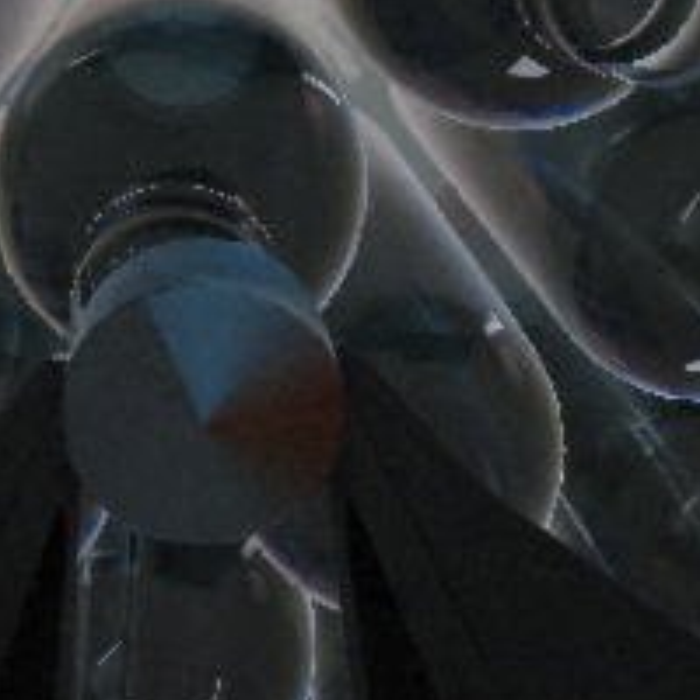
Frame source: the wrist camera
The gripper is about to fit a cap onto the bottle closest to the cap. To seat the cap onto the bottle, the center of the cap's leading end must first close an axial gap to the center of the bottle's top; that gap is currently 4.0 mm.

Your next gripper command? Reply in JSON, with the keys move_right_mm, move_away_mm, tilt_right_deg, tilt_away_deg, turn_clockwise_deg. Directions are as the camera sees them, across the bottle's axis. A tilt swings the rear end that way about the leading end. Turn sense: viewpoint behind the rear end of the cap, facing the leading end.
{"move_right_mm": -2.9, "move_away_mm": -0.4, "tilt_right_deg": 0, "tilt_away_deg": 5, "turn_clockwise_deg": 0}
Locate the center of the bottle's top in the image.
(175, 340)
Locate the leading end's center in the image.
(201, 359)
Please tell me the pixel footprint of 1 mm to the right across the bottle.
8.8
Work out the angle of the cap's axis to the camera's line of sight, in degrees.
21 degrees
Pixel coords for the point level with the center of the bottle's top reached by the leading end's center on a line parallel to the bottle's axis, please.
(201, 343)
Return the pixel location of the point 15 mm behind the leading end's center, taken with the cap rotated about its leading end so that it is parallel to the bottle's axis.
(203, 427)
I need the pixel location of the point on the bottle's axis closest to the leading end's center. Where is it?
(175, 356)
